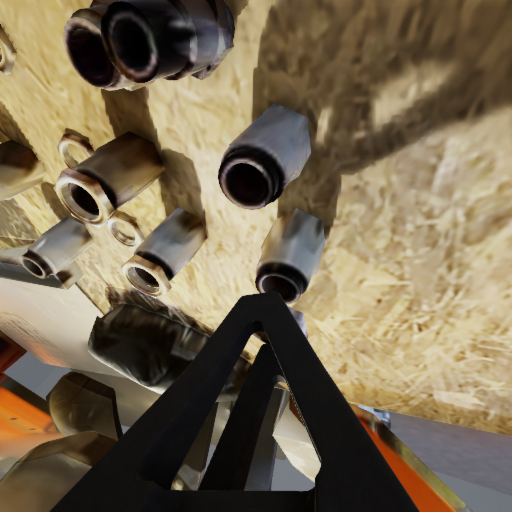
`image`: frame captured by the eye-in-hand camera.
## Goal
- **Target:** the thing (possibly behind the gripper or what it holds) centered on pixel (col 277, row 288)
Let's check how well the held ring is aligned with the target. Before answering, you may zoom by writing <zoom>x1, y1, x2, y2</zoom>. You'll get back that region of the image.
<zoom>200, 220, 340, 360</zoom>
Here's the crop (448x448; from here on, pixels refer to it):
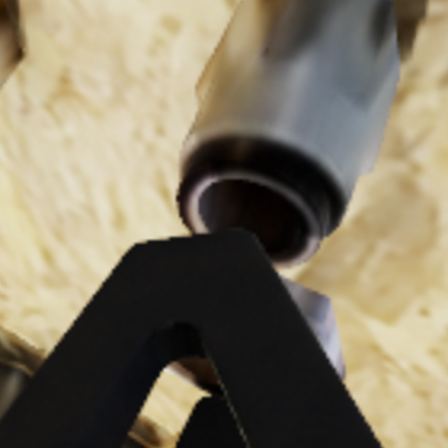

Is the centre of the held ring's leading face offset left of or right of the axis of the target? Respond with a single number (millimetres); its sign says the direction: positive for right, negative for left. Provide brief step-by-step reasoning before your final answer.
Leading end at (238,321), target at (247,218)
Gap along the axis ≈ 18.2 mm
Pushed straight on, it lands at (277,216)
Its miss has a component of 26.7 px right
Scale that way ≈ 7.34 px/mm
Offset = 26.7 / 7.34 = 3.6 mm
Answer: 3.6

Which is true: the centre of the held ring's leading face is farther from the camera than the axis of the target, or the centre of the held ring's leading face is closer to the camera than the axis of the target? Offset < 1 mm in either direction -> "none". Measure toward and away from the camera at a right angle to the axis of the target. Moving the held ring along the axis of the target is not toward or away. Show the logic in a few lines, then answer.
Leading end at (238,321), target at (247,218)
Gap along the axis ≈ 18.2 mm
Pushed straight on, it lands at (277,216)
Its miss has a component of 11.9 px closer to the camera
Scale that way ≈ 4.79 px/mm
Offset = 11.9 / 4.79 = 2.5 mm
Answer: closer

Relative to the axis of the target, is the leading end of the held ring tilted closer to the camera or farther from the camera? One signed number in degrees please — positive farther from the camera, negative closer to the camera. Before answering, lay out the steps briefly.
Leading end at (238,321)
10 mm back along its center line: (212,391)
If it were straight, that would be at (212,389)
The difference has a component of 2.4 px farther from the camera
At about 4.54 px/mm, that's 2.4 / 4.54 = 0.5 mm
Its rear end leans asin(0.5 / 10) = 3° that way, so its leading end points closer to the camera
Answer: -3
